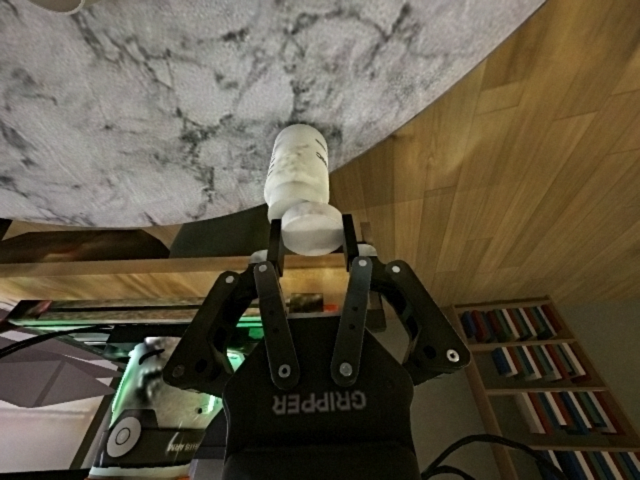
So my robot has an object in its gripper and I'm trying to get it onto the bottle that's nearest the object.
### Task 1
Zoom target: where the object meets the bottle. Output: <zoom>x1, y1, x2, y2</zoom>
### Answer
<zoom>220, 130, 400, 310</zoom>
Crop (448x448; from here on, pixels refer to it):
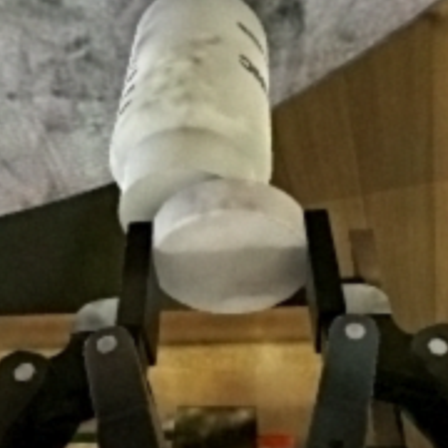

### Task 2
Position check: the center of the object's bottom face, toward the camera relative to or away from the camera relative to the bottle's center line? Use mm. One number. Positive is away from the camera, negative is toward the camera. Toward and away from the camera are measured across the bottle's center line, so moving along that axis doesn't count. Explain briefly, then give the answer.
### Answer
Leading end at (231, 236), bottle at (187, 219)
Gap along the axis ≈ 2.9 mm
Pushed straight on, it lands at (231, 229)
Its miss has a component of 6.8 px away from the camera
Scale that way ≈ 2.27 px/mm
Offset = 6.8 / 2.27 = 3.0 mm
So: 3.0

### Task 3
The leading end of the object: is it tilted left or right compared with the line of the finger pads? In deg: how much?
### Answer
Right, 1°

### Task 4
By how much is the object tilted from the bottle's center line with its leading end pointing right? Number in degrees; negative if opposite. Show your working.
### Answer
Leading end at (231, 236)
10 mm back along its center line: (231, 261)
If it were straight, that would be at (230, 261)
The difference has a component of 0.8 px right
At about 3.44 px/mm, that's 0.8 / 3.44 = 0.2 mm
Its rear end leans asin(0.2 / 10) = 1° that way, so its leading end points left
So: -1

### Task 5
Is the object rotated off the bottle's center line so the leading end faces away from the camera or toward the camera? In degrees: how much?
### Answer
0°

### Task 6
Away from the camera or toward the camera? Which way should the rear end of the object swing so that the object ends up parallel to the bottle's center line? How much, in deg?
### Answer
0°
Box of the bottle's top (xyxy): [118, 168, 254, 262]
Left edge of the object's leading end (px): (152, 233)
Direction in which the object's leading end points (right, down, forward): [-0.03, -0.78, 0.62]
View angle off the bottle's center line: 47°
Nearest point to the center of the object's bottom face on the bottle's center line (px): (186, 226)
